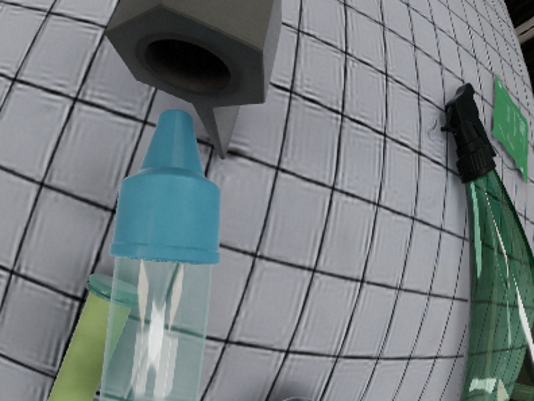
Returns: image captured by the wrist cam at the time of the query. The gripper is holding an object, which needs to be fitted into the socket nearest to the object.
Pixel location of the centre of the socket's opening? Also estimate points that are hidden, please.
[186, 68]
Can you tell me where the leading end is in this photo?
[175, 115]
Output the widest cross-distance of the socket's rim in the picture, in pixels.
92
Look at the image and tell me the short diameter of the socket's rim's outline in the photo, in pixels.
44
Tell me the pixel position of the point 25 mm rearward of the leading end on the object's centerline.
[170, 187]
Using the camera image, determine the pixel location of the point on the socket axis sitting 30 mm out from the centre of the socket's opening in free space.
[152, 160]
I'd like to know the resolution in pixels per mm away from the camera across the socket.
1.6
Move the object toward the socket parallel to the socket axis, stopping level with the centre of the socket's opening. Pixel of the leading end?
[184, 93]
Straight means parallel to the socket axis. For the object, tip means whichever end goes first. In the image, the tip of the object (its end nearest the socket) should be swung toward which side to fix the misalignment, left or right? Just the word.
right
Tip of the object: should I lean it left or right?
Right.
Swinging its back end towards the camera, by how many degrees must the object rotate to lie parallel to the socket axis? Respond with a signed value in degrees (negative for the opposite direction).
-7
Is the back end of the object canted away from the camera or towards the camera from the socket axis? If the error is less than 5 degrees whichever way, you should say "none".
Towards
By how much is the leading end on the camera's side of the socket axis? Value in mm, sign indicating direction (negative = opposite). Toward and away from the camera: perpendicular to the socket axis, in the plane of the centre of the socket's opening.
-18
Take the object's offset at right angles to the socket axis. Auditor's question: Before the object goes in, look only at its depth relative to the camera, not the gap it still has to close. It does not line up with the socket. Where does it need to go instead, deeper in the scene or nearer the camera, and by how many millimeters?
Nearer the camera, 18 mm
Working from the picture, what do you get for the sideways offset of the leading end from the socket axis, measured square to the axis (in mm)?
18
